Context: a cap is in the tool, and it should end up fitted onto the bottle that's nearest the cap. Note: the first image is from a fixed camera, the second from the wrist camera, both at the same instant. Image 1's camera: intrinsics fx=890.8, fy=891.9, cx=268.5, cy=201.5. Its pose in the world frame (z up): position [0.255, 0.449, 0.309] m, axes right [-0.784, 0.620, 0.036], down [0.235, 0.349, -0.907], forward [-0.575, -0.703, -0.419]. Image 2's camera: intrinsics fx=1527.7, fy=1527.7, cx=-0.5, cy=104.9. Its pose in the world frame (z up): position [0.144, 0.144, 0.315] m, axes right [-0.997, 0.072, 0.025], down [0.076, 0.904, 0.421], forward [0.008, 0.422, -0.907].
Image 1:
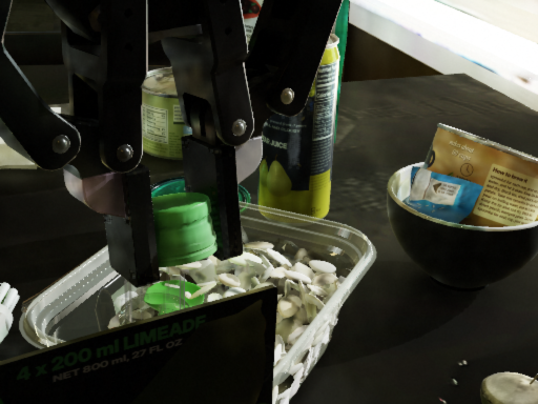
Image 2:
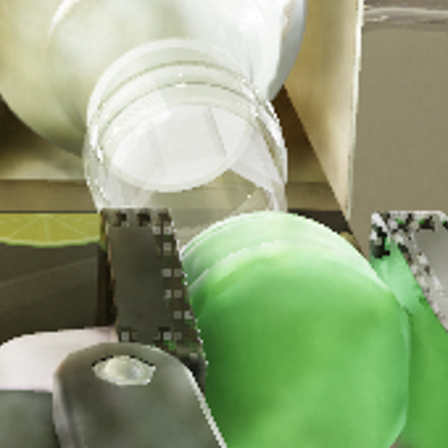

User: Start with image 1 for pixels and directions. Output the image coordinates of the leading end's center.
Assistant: (178, 254)
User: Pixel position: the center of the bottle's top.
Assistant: (154, 277)
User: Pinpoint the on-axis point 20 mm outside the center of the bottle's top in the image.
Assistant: (153, 221)
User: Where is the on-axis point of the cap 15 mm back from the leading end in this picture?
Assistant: (170, 209)
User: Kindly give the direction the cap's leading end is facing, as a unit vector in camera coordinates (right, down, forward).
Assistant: [0.14, 0.96, 0.22]
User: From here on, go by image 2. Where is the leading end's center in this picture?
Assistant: (264, 322)
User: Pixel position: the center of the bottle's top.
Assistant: (206, 233)
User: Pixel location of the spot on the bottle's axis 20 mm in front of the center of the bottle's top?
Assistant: (235, 331)
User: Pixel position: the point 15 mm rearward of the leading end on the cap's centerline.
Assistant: (289, 368)
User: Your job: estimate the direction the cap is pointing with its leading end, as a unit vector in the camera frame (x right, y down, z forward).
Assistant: [0.01, -0.17, 0.99]
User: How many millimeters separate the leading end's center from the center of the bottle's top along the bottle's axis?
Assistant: 9 mm
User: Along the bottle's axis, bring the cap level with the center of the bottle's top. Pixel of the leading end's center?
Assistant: (249, 277)
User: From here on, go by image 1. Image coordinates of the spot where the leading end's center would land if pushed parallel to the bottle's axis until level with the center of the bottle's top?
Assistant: (178, 280)
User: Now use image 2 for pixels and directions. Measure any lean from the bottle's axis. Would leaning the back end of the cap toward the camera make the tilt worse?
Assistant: Yes
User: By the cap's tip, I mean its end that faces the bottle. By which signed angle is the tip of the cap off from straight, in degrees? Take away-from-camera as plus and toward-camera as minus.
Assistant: +15°
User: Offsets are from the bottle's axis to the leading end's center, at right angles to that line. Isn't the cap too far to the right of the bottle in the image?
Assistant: Yes
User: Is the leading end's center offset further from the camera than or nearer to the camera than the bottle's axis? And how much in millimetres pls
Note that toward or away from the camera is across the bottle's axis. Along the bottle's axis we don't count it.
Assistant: further, 7 mm
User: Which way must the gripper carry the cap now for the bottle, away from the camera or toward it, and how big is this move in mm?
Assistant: Toward the camera, 7 mm.
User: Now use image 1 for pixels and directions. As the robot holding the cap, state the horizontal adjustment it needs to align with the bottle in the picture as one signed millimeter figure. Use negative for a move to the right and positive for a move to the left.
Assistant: +8 mm
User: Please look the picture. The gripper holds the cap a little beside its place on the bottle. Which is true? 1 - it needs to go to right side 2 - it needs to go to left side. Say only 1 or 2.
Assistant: 2
